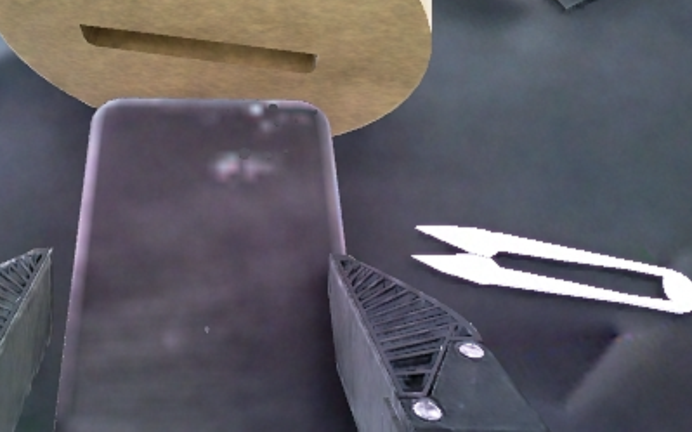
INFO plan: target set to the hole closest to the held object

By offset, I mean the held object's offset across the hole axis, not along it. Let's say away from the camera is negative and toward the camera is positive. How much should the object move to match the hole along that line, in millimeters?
+2.1 mm
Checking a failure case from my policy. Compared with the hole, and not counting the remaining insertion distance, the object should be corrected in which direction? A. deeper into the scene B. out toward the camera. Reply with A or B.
B
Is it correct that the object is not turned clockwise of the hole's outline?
No
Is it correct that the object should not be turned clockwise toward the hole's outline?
Yes
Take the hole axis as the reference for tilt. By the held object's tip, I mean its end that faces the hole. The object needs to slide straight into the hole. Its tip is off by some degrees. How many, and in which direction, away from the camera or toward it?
6 degrees, away from the camera.
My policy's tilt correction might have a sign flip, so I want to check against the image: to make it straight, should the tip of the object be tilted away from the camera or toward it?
The tip should be tilted toward the camera.
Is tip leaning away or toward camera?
away
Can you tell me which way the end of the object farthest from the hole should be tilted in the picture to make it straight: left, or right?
Left
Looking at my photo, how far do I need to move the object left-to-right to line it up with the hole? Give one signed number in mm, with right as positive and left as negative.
-8.4 mm
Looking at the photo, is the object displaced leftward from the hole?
No
